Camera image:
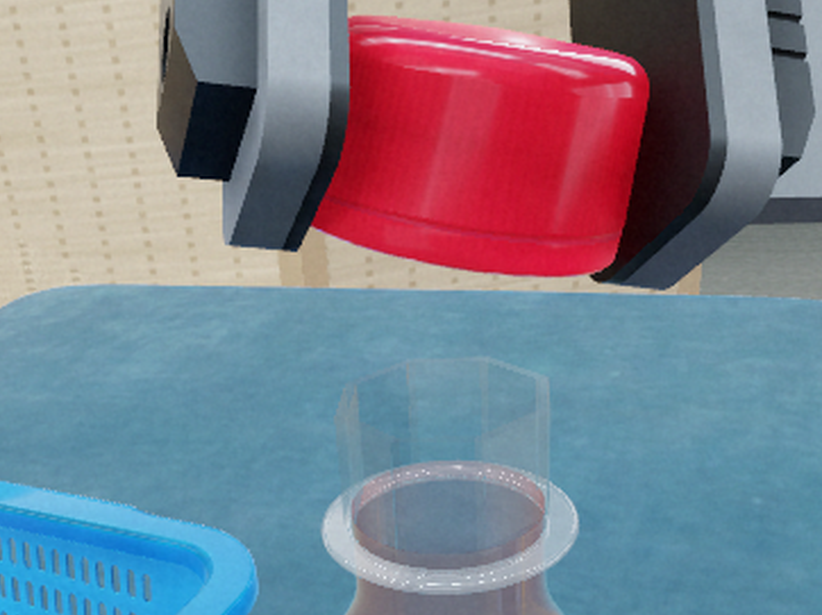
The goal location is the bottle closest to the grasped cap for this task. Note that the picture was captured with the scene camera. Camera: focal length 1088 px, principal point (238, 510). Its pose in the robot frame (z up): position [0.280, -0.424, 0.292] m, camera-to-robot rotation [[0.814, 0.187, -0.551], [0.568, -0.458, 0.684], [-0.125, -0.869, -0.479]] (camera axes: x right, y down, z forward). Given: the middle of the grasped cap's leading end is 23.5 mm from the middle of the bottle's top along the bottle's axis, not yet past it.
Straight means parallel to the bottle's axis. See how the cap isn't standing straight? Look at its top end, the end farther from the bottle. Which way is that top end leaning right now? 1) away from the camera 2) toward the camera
1

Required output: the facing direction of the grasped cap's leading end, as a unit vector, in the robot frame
[-0.20, -0.16, -0.97]

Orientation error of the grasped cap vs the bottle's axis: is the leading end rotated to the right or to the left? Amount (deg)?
14° left

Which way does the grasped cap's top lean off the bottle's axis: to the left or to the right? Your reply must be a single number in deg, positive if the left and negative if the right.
-14

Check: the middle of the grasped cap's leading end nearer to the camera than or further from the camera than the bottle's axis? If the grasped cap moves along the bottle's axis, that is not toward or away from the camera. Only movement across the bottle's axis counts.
nearer

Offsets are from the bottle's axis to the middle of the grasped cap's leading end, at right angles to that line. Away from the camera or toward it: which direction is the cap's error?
Toward the camera.

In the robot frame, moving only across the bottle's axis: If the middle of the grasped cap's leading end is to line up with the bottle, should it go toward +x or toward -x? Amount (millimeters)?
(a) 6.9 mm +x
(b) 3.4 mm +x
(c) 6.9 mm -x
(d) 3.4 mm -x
c

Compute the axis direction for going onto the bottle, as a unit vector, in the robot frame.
[0.00, 0.00, -1.00]

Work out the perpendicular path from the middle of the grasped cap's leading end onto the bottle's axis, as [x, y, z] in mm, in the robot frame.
[-6.9, 11.2, 0.0]
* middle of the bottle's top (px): (442, 396)
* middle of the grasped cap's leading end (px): (448, 230)
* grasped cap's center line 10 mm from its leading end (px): (471, 124)
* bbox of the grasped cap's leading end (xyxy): [288, 191, 612, 279]
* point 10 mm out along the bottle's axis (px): (439, 316)
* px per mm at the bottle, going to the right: 8.5
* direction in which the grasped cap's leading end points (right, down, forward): [-0.13, 0.88, 0.46]
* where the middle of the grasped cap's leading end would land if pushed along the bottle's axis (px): (455, 445)
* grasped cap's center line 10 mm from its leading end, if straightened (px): (444, 125)
